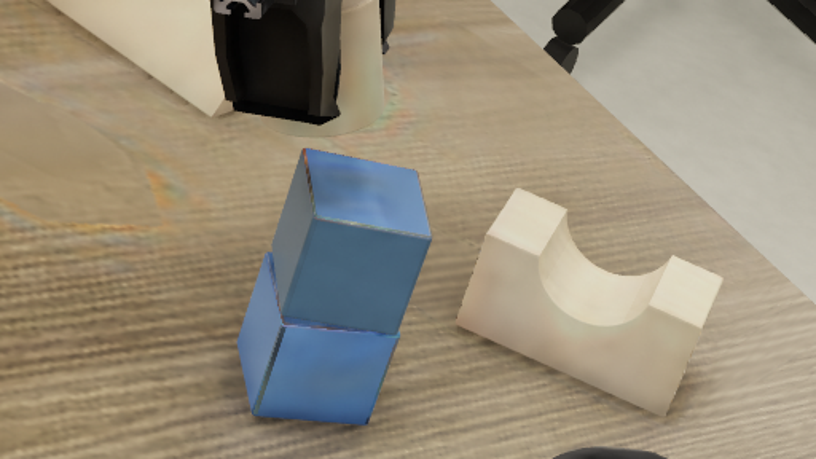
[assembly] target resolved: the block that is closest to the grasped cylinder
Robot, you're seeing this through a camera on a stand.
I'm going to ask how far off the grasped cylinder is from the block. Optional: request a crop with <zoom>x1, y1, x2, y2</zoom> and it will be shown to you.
<zoom>50, 0, 470, 420</zoom>
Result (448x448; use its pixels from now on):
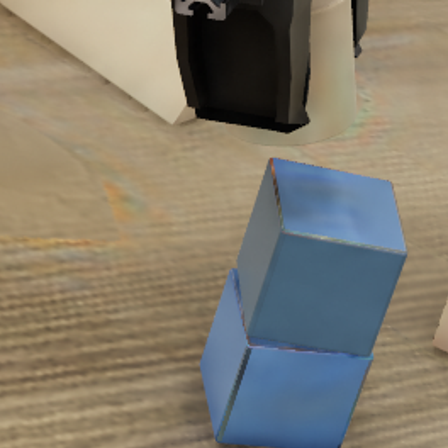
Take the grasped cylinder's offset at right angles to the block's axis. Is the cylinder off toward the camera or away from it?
away
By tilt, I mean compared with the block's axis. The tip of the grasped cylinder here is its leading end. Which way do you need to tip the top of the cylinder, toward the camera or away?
toward
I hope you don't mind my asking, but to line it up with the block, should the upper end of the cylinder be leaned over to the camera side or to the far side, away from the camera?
Camera side
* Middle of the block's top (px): (338,203)
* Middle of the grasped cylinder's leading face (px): (290,117)
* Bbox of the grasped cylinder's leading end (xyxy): [223, 89, 357, 147]
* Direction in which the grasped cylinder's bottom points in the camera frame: [0.05, 0.88, 0.48]
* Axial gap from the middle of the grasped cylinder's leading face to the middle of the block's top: 0.015 m
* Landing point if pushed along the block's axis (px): (271,175)
